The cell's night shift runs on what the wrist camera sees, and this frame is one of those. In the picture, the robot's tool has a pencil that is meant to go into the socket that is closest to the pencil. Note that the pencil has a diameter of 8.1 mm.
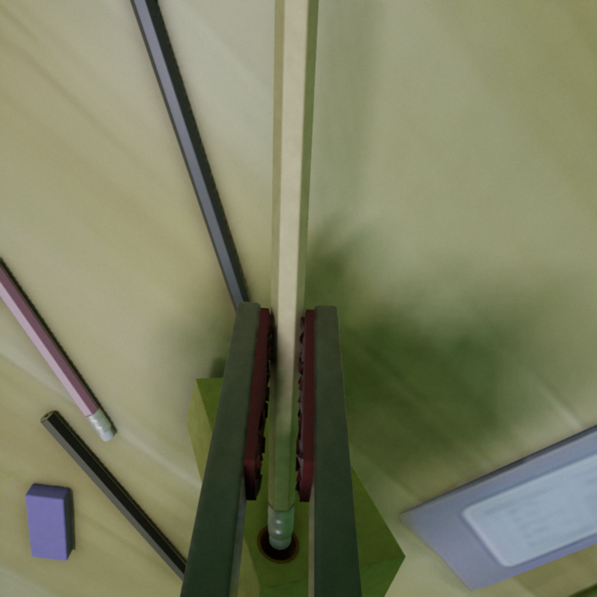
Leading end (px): (280, 541)
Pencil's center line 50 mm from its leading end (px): (283, 417)
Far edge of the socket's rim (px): (283, 528)
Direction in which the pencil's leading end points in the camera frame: [-0.04, 0.89, 0.45]
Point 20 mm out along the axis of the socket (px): (293, 499)
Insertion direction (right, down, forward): [-0.24, 0.87, 0.43]
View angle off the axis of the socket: 38°
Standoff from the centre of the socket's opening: 0.001 m
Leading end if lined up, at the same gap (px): (278, 541)
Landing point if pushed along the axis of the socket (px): (279, 542)
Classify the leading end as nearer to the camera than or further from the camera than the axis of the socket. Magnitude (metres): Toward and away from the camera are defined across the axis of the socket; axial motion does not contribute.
0.000 m
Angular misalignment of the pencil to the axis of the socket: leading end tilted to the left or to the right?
Right
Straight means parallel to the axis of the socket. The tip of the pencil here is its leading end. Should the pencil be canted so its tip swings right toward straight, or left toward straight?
Left
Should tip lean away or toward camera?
toward
